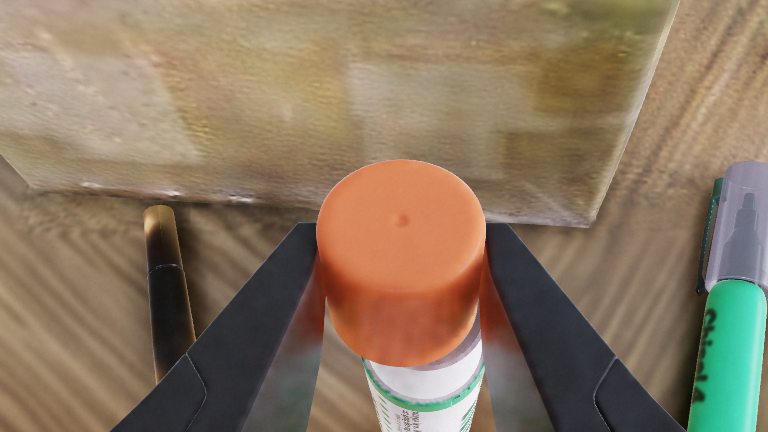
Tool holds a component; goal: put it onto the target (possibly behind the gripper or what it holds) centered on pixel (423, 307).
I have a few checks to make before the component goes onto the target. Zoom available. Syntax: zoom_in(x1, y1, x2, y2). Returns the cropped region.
zoom_in(270, 90, 610, 430)
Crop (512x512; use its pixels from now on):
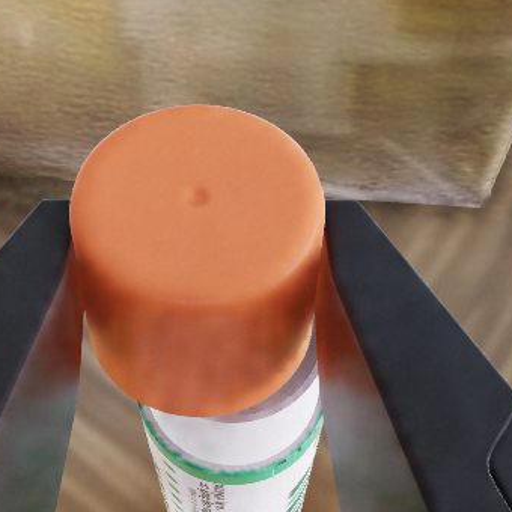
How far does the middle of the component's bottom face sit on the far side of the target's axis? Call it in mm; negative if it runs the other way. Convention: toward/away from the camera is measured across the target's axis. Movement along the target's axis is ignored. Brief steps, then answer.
Bottom at [199, 315], target at [231, 327]
Gap along the axis ≈ 3.0 mm
Pushed straight on, it lands at [200, 324]
Its miss has a component of 4.4 px to the far side
Scale that way ≈ 8.01 px/mm
Offset = 4.4 / 8.01 = 0.5 mm
Final answer: 0.5
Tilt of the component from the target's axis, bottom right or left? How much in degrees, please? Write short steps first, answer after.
Bottom at [199, 315]
20 mm back along its center line: [197, 214]
If it were straight, that would be at [193, 241]
The difference has a component of 4.3 px right
At about 10.0 px/mm, that's 4.3 / 10.0 = 0.4 mm
Its top leans asin(0.4 / 20) = 1° that way, so its bottom points left
Final answer: Left, 1°
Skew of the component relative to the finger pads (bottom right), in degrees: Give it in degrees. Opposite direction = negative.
0
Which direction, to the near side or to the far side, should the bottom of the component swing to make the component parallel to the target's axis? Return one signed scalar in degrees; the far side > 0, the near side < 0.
9
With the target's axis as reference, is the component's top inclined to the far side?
Yes
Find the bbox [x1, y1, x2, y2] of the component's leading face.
[88, 223, 311, 418]
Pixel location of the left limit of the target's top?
[133, 331]
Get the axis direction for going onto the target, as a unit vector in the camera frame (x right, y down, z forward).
[0.05, 0.47, 0.88]
